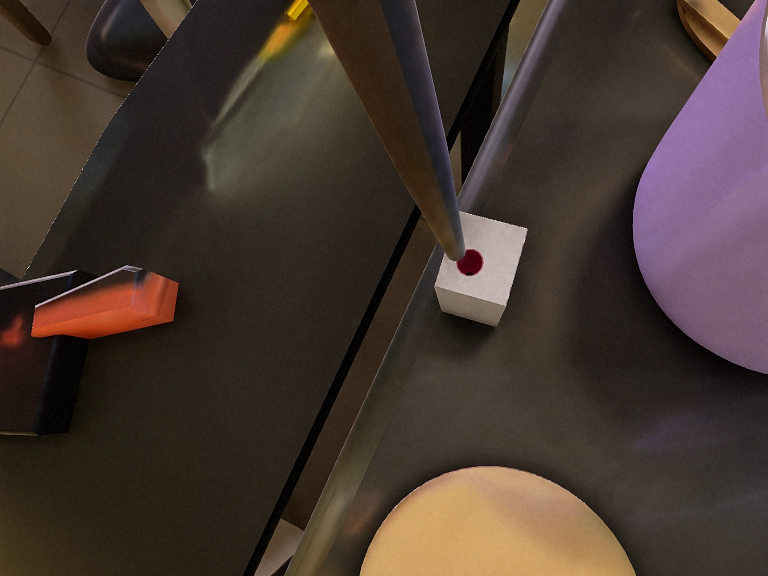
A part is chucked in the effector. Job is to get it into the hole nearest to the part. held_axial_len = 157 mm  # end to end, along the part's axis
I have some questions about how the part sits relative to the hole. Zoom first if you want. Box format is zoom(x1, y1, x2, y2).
zoom(410, 200, 530, 320)
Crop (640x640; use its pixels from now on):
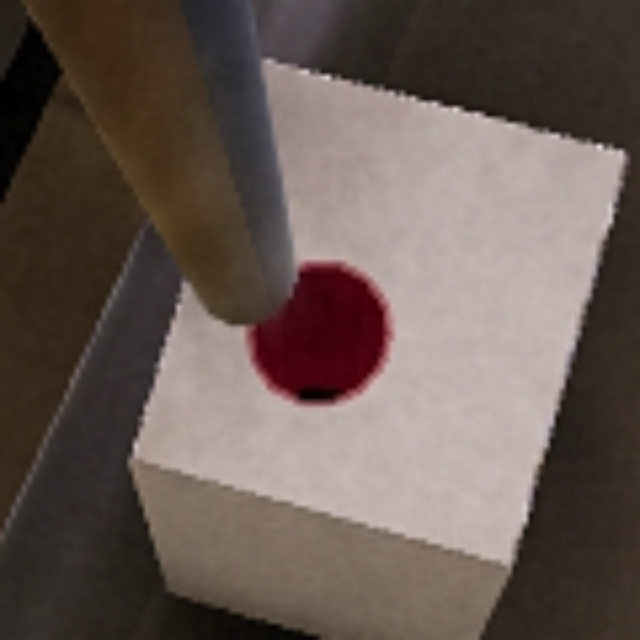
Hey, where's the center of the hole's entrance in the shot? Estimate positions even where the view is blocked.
[319, 333]
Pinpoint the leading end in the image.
[247, 279]
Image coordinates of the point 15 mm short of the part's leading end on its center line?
[208, 172]
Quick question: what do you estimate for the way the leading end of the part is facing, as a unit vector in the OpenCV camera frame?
[0.21, 0.17, 0.96]
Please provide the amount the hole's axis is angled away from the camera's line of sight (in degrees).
13°
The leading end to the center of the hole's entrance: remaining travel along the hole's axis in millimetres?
Hard to tell from nearly end-on: probably 16 to 31 mm. A side view would settle it.
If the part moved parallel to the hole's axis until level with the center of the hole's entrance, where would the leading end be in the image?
[256, 404]
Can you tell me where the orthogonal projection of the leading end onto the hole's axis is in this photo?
[323, 194]
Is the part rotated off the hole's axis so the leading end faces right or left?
right
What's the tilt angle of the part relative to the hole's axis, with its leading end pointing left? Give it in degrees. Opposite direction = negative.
-4
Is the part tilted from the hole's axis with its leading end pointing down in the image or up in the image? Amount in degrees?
0°
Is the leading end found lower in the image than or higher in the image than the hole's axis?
lower
